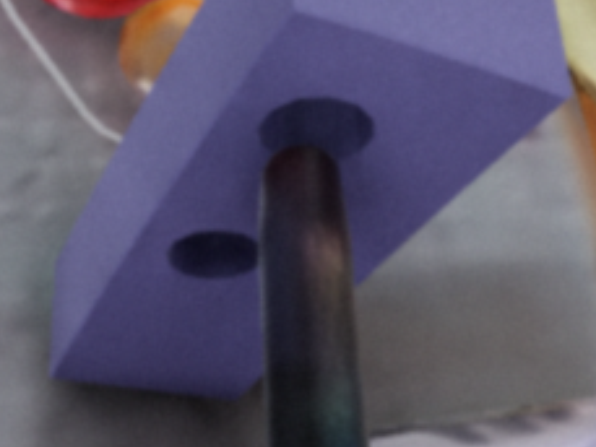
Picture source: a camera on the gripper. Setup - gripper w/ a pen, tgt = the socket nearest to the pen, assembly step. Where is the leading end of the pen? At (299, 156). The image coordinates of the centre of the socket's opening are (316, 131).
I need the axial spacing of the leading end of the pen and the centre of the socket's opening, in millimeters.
0.5
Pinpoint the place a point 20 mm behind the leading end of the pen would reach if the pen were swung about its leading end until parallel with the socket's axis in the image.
(304, 296)
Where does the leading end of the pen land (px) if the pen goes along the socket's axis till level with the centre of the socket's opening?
(299, 153)
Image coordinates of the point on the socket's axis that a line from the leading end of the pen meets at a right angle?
(316, 135)
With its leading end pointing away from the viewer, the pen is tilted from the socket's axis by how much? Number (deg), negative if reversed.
0
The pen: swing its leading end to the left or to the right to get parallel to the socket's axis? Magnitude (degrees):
1° right
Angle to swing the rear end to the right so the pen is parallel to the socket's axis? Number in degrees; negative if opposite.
-1
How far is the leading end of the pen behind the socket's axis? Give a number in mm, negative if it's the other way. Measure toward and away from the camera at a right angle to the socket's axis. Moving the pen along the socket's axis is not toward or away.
+4.4
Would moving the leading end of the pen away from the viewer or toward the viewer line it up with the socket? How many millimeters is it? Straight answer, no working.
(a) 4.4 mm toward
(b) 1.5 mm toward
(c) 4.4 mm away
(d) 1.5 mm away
a
